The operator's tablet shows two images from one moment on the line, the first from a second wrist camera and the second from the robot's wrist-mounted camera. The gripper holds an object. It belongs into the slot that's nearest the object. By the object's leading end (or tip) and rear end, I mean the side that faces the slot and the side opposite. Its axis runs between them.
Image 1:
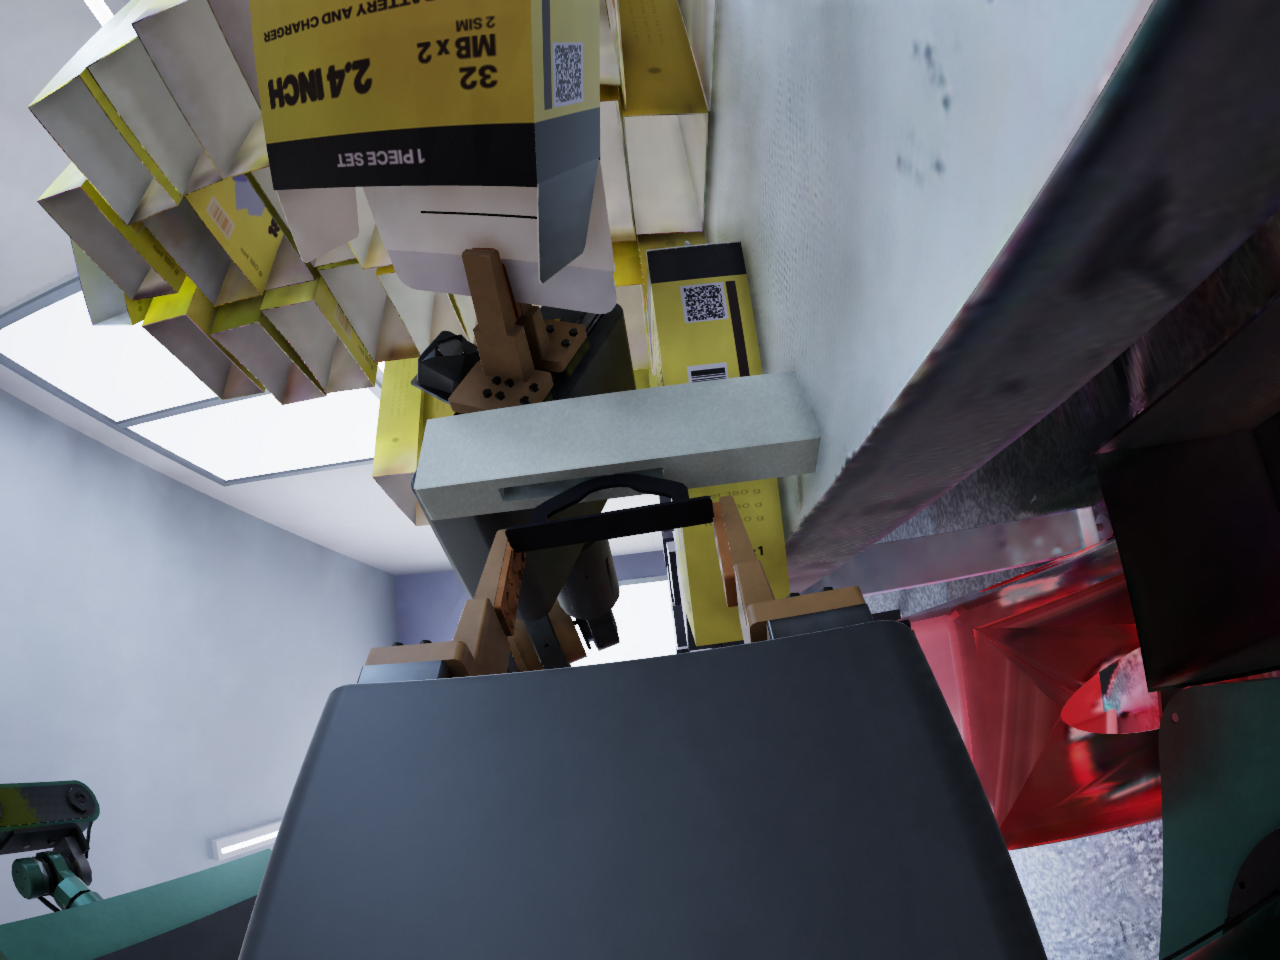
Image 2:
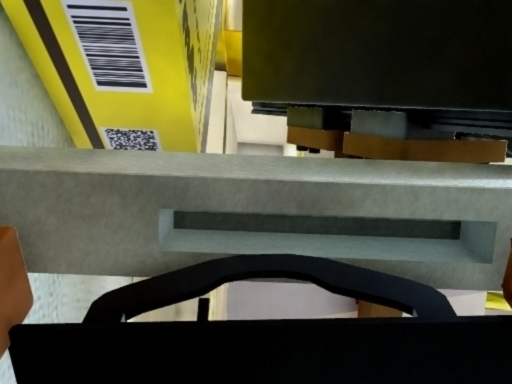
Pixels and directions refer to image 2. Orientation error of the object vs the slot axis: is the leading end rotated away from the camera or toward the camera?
Toward

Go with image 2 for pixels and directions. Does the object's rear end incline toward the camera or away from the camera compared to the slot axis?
Away

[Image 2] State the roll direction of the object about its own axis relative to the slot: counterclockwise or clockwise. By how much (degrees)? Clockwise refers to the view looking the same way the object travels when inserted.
Counterclockwise, 3°

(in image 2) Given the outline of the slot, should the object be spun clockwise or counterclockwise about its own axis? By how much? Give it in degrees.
Clockwise, 3°

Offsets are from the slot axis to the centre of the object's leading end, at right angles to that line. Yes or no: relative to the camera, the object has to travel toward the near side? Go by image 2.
Yes

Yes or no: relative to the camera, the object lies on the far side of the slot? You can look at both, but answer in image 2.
Yes
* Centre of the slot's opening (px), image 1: (581, 485)
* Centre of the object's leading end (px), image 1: (608, 476)
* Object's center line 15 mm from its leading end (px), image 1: (608, 506)
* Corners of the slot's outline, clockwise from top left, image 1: (497, 488), (662, 467), (664, 481), (503, 501)
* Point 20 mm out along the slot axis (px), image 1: (582, 533)
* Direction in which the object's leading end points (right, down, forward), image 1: [-0.04, -0.61, 0.79]
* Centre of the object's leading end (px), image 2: (266, 257)
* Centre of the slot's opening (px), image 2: (326, 236)
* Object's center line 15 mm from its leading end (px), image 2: (268, 311)
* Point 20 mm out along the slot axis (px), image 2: (345, 277)
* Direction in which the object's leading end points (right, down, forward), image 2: [0.00, -0.38, 0.92]
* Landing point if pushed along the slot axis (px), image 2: (266, 255)
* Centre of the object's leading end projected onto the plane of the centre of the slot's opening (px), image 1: (608, 474)
